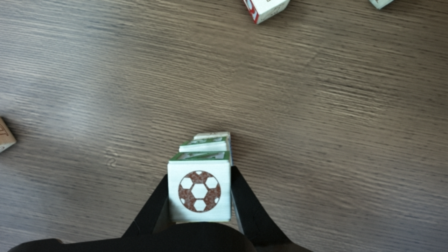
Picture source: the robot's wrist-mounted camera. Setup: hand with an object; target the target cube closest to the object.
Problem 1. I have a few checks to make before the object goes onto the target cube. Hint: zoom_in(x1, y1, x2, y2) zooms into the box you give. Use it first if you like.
zoom_in(150, 100, 270, 220)
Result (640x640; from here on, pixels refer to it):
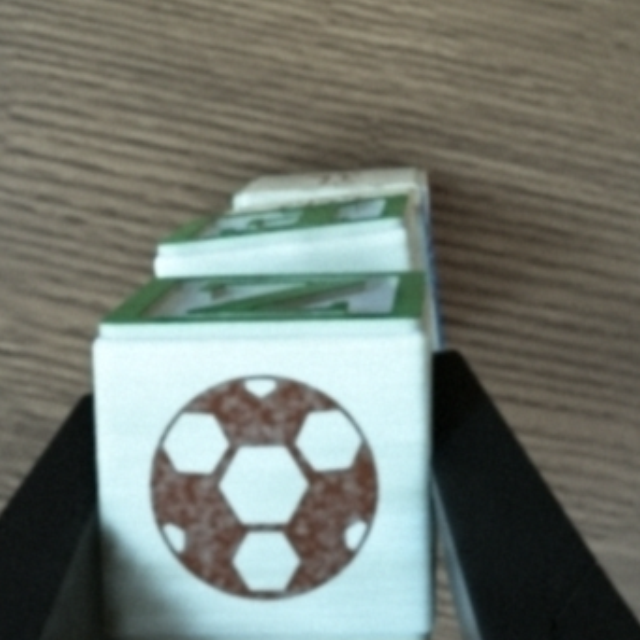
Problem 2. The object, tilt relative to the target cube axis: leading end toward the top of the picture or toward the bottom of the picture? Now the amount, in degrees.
0 deg
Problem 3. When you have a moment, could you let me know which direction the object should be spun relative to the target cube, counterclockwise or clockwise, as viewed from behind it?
Counterclockwise
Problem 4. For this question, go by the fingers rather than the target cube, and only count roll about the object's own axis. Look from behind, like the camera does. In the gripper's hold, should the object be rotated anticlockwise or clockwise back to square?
It should be rotated anticlockwise by 6 degrees.
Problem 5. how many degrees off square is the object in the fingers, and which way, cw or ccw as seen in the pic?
6° cw
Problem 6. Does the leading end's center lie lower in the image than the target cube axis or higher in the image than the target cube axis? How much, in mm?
2.8 mm lower
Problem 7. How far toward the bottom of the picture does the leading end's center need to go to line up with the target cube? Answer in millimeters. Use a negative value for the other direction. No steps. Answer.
-2.8
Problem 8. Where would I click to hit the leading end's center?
[295, 410]
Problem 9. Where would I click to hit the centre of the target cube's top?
[295, 358]
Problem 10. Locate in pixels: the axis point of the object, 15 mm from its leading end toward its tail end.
[280, 446]
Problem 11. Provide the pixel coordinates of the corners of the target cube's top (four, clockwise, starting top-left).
[150, 245], [408, 214], [439, 470], [183, 500]
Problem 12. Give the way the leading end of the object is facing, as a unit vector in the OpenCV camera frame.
[0.04, -0.06, 1.00]
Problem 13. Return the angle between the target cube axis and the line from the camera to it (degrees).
12
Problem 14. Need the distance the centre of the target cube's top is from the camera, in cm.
18.9 cm
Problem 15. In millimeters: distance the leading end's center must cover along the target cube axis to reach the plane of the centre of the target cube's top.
Can't tell exactly from nearly end-on: probably 0 to 17 mm. A side view would settle it.
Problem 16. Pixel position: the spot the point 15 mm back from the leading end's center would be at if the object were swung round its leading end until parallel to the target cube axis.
[283, 445]
